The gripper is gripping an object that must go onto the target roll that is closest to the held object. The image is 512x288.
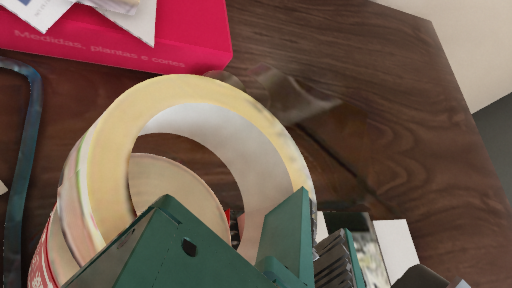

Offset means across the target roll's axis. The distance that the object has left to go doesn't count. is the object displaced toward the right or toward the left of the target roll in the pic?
toward the right

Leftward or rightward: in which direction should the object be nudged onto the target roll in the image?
Leftward

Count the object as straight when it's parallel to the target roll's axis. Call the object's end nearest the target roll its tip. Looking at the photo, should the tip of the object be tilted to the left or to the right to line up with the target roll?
To the right.

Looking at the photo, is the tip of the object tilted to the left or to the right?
To the left.

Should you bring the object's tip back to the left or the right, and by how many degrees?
The right, 9°

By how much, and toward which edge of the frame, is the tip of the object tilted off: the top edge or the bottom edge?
3° toward the top edge

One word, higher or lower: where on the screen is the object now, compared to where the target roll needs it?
higher
